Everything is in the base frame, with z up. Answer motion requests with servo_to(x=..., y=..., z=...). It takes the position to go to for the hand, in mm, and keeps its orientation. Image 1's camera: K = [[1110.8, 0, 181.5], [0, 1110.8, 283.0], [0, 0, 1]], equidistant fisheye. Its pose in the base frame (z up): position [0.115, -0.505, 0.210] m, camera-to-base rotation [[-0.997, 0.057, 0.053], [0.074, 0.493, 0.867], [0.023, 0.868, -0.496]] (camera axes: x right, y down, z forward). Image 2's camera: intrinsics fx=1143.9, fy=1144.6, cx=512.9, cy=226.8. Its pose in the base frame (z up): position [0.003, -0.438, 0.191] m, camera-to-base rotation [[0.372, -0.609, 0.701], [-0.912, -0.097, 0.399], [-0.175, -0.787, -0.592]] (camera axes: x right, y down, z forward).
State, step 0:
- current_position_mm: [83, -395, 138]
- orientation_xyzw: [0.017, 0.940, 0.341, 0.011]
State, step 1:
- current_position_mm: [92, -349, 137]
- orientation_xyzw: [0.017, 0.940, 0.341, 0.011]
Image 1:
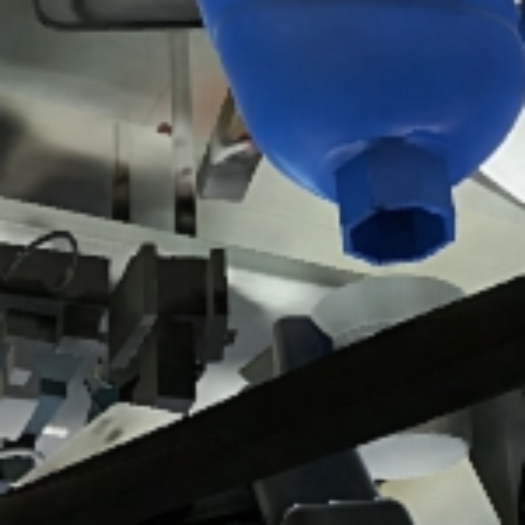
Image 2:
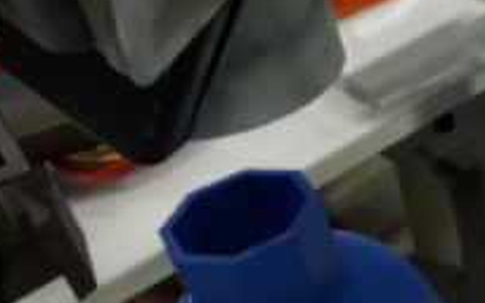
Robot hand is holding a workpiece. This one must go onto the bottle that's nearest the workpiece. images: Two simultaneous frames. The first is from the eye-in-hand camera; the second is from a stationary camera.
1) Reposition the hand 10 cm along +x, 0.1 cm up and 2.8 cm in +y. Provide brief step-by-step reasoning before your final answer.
Now at [92, -349, 137]
Move by [100, 28, 1]
x: 92 + 100 = 192
y: -349 + 28 = -321
z: 137 + 1 = 138
=> servo_to(x=192, y=-321, z=138)
